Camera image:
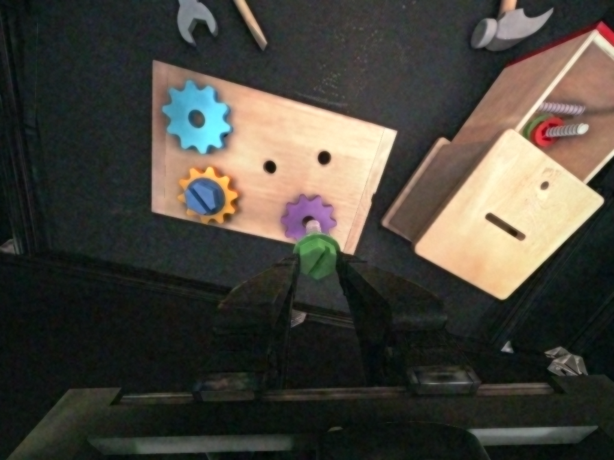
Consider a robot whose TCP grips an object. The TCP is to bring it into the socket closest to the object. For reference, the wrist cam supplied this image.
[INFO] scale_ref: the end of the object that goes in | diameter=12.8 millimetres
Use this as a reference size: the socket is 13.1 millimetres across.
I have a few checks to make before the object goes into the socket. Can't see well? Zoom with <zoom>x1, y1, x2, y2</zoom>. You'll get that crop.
<zoom>260, 180, 360, 280</zoom>
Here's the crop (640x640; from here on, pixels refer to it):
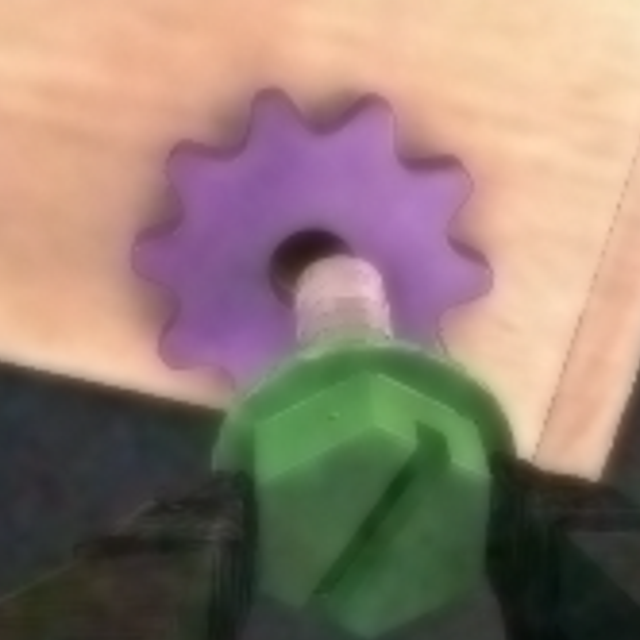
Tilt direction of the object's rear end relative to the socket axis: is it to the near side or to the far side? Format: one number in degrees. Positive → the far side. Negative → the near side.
9
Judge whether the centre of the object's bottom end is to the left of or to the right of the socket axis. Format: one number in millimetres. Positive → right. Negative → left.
4.1
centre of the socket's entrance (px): [312, 272]
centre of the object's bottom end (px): [342, 286]
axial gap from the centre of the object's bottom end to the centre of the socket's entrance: 7.2 mm
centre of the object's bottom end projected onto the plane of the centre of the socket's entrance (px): [340, 271]
